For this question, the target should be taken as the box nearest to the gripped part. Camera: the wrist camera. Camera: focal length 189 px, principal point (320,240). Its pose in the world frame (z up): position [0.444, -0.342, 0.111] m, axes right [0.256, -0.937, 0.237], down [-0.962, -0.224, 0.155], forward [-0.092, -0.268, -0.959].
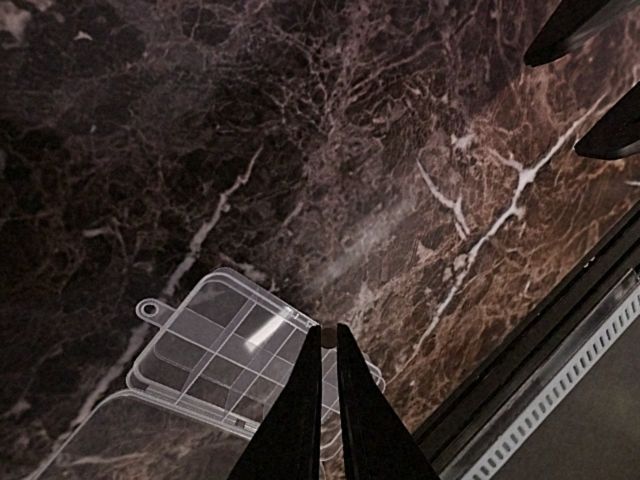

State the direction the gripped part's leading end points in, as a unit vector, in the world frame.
[0.05, -0.26, -0.96]
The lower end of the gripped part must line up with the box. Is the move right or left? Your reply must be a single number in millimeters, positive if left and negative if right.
20
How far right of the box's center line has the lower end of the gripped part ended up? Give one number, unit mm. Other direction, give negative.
20
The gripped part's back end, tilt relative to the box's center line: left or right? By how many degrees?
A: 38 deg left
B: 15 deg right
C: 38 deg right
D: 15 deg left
D
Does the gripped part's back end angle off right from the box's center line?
No
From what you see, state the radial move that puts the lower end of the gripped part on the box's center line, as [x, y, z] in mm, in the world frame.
[-19.6, 11.8, 0.0]
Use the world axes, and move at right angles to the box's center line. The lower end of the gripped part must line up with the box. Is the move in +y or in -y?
+y
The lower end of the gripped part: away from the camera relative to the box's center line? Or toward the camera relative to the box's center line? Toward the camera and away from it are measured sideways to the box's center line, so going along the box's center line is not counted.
Toward
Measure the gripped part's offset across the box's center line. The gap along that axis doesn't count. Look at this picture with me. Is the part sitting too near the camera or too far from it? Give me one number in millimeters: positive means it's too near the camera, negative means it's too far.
+11 mm
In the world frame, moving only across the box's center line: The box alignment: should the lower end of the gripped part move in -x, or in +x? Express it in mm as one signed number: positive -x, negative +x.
20
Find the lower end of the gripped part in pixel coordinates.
(328,333)
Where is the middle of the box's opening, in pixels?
(297,360)
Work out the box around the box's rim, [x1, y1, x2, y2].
[260, 327, 330, 391]
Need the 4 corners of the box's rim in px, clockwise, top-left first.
(296,327), (330,348), (297,391), (260,374)
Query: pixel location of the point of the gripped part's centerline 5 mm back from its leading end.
(328,339)
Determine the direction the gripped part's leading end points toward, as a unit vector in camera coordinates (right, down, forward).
[0.03, -0.14, 0.99]
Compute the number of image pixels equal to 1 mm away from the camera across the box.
1.6
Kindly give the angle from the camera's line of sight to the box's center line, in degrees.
42
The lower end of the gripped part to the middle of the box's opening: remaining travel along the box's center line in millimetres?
3 mm
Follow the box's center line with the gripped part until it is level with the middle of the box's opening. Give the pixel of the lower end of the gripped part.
(326,329)
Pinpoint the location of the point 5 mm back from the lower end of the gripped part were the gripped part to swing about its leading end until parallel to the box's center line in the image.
(331,339)
